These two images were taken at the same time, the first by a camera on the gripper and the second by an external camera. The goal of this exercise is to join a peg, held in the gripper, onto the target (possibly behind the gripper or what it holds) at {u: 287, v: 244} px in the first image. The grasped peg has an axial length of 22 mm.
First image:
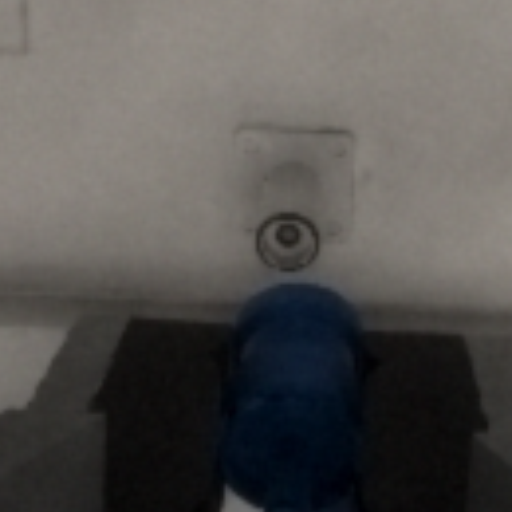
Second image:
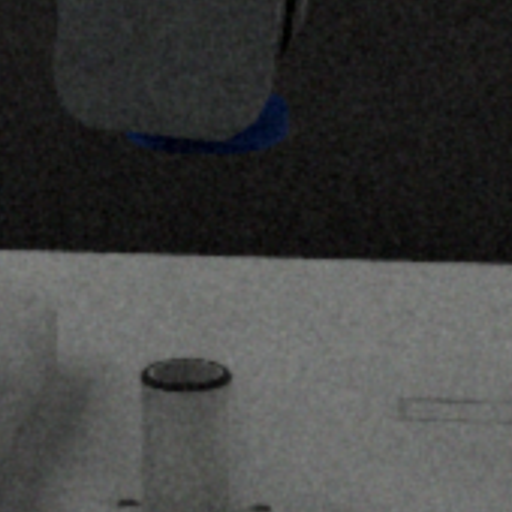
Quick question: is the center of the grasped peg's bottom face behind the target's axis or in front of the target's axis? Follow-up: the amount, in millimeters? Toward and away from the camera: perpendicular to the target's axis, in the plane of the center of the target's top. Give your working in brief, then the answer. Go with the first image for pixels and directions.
The first image: leading end at (298, 342), target at (287, 244)
The second image: leading end at (206, 137), target at (185, 371)
Let g be the gap along the axis, d the offset away from the first image's camera, and s the offset to the right in the first image
s ≈ 2.1 mm
In the first image it looks 9.6 mm out along the axis: 0.51 g + 0.86 d - 0.02 s = 9.6
In the second image it looks 20.7 mm out along the axis: 0.95 g + 0.05 d - 0.31 s = 20.7
Solving: g = 22.6 mm, d = -2.2 mm
Final answer: 2.2 mm in front
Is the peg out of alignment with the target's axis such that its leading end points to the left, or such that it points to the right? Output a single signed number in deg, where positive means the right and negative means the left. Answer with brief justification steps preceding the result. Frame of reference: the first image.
Leading end at (298, 342)
20 mm back along its center line: (286, 499)
If it were straight, that would be at (289, 499)
The difference has a component of 2.9 px to the left
At about 12.3 px/mm, that's 2.9 / 12.3 = 0.2 mm
Its tail end leans asin(0.2 / 20) = 1° that way, so its leading end points to the right
Final answer: 1
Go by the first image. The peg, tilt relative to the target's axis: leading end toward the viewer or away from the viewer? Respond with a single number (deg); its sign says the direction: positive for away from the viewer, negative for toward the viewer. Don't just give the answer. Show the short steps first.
If it were straight, the peg would be seen about 36° from end-on
It's seen about 36° from end-on
Its tail end leans 36 - 36 = 0°
Final answer: 0
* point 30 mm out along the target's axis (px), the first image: (271, 410)
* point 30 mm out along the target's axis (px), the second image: (185, 51)
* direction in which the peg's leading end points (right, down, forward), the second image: [0.00, 0.98, 0.19]
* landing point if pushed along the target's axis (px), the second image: (206, 379)
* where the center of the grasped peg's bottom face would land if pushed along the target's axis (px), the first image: (304, 230)
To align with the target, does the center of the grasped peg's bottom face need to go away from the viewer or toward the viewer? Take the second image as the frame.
away
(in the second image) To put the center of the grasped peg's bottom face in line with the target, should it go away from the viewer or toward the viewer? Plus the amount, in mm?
2.4 mm away
